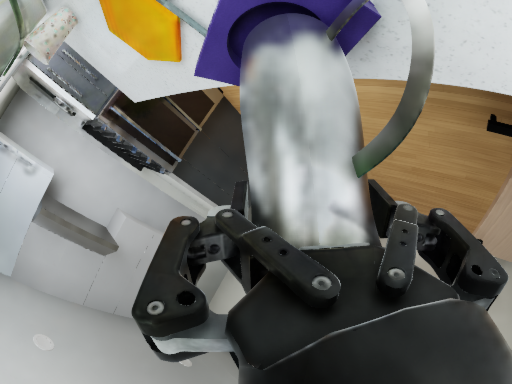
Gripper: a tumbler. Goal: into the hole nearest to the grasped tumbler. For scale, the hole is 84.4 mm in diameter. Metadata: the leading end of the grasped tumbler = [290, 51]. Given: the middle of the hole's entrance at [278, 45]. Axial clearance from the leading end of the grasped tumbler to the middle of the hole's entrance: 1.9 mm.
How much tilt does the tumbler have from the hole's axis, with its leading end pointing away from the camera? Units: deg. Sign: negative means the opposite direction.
-1
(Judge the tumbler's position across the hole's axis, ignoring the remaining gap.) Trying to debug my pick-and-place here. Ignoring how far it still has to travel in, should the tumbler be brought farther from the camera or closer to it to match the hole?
Closer
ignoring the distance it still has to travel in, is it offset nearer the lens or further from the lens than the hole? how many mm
further from the lens, 6.0 mm
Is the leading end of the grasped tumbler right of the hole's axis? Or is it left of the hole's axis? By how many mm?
9.5 mm right
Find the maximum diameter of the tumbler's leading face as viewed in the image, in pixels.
92
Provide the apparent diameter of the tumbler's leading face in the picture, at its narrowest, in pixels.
69
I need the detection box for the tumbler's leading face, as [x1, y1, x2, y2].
[243, 12, 335, 82]
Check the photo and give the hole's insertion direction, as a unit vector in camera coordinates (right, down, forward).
[-0.01, -0.93, 0.37]
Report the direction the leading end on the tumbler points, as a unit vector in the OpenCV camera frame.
[-0.02, -0.94, 0.35]
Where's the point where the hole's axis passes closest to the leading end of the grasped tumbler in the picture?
[278, 46]
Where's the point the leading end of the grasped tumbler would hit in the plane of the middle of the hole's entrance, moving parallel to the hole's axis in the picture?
[290, 49]
